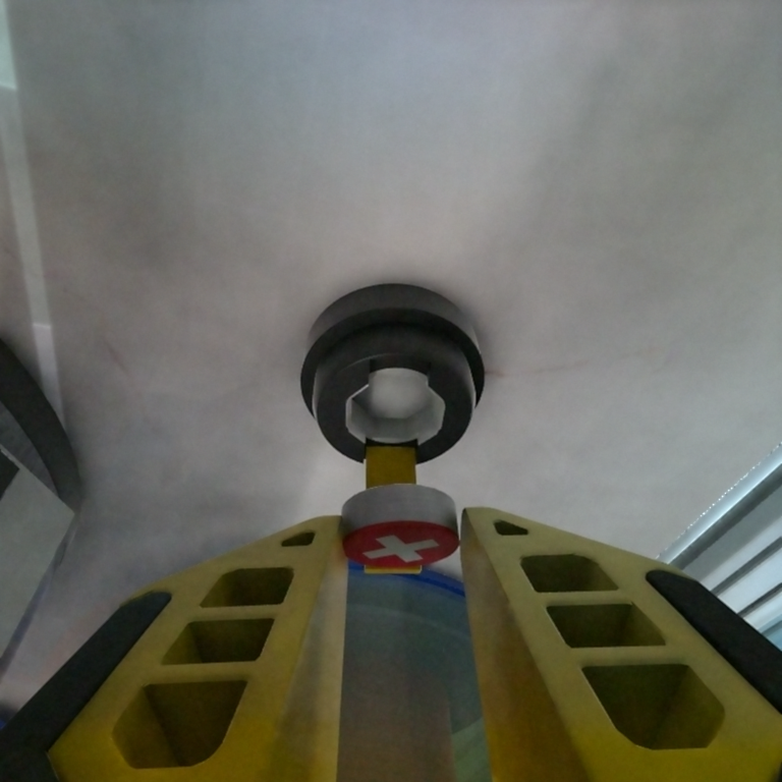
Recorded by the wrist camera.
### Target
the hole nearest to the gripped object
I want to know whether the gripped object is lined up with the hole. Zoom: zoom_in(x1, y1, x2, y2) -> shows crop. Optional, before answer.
zoom_in(190, 190, 610, 610)
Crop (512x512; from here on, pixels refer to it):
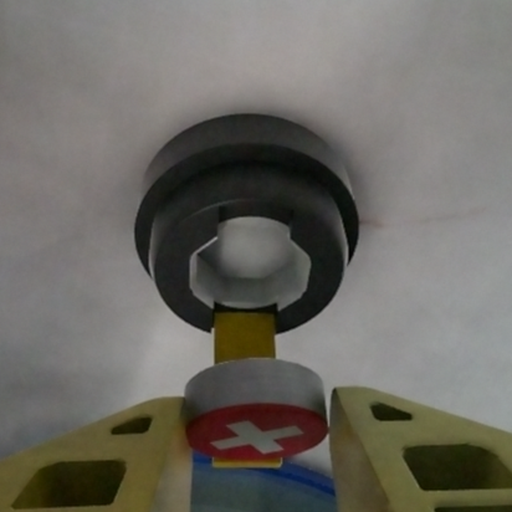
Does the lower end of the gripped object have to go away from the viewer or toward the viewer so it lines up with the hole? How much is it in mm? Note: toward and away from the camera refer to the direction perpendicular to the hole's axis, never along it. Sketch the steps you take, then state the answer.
Leading end at (254, 388), hole at (250, 269)
Gap along the axis ≈ 38.6 mm
Pushed straight in, it lands at (244, 234)
Its miss has a component of 35.2 px toward the viewer
Scale that way ≈ 3.6 px/mm
Offset = 35.2 / 3.6 = 9.8 mm
Final answer: away, 9.8 mm
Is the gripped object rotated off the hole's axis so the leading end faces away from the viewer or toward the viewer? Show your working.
Leading end at (254, 388)
10 mm back along its center line: (257, 451)
If it were straight, that would be at (257, 444)
The difference has a component of 8.8 px away from the viewer
At about 3.78 px/mm, that's 8.8 / 3.78 = 2.3 mm
Its tail end leans asin(2.3 / 10) = 13° that way, so its leading end points toward the viewer
Final answer: toward
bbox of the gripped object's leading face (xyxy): [184, 357, 323, 414]
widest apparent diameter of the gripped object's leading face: 139 px
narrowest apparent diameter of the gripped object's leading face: 57 px
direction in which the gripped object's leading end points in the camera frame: [-0.04, -0.80, 0.59]
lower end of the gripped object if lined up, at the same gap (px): (260, 423)
